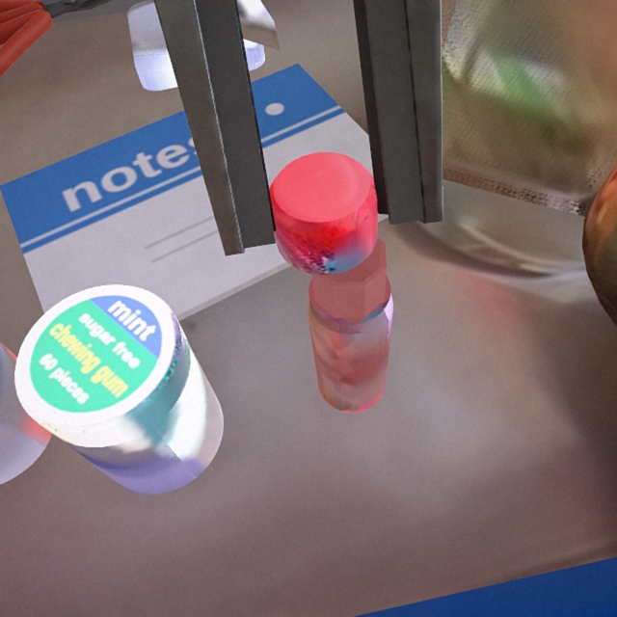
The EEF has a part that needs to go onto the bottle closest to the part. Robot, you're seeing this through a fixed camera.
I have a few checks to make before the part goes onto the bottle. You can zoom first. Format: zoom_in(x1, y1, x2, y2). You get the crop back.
zoom_in(240, 120, 420, 300)
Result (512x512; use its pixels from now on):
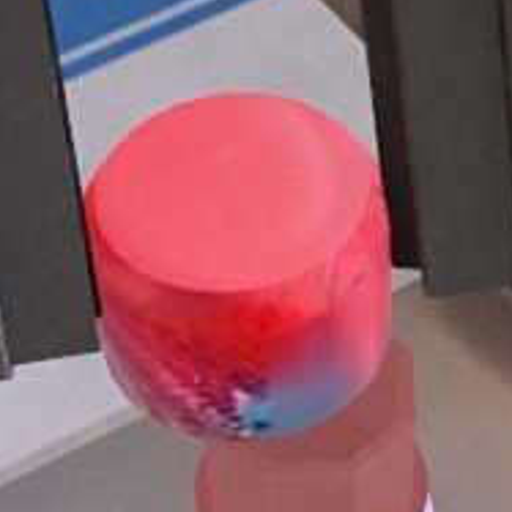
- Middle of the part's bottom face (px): [246, 327]
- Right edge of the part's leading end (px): [391, 317]
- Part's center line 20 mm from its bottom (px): [230, 182]
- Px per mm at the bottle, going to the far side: 7.6
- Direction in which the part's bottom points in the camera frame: [0.09, 0.54, 0.83]
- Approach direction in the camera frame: [0.08, 0.54, 0.84]
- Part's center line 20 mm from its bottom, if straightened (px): [234, 183]
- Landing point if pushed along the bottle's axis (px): [250, 381]

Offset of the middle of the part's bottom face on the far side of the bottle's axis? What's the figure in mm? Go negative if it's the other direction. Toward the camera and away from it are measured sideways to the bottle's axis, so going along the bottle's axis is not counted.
+1.0

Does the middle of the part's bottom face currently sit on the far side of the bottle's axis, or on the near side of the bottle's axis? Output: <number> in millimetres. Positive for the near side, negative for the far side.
-1.0

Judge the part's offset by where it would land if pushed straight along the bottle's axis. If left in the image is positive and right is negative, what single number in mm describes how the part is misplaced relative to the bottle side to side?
+6.0 mm
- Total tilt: 1°
